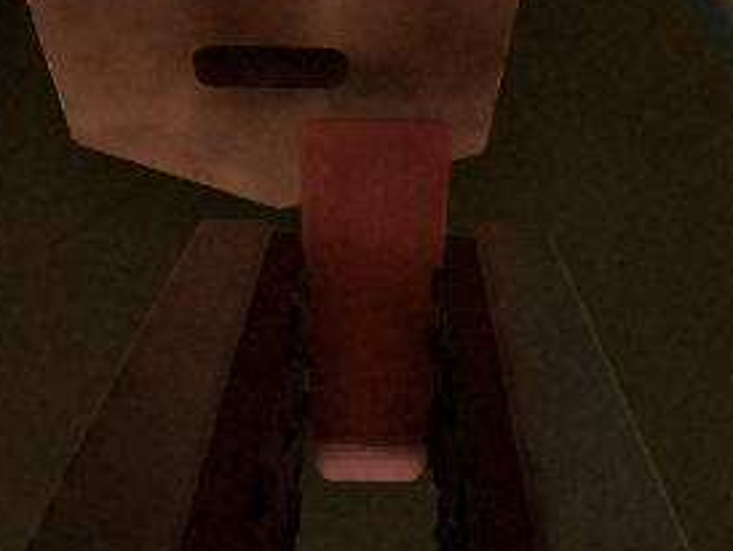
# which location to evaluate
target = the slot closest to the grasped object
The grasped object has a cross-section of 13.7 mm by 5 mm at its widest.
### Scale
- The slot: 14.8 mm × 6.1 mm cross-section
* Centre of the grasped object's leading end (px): (375, 131)
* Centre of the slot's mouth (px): (270, 67)
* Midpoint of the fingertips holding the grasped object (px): (371, 332)
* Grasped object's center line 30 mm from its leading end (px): (371, 422)
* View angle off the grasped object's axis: 44°
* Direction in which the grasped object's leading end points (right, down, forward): [-0.01, -0.86, 0.51]
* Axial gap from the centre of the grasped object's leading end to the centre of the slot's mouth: 8 mm
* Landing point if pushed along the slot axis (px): (377, 66)
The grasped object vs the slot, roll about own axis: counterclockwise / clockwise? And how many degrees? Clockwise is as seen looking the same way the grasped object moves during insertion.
Counterclockwise, 2°
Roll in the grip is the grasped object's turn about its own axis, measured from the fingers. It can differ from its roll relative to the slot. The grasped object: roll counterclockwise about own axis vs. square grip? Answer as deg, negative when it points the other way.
0
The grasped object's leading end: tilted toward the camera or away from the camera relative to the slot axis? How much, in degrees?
Away, 9°
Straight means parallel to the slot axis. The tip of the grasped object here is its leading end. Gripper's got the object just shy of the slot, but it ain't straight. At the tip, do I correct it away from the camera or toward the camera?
Toward
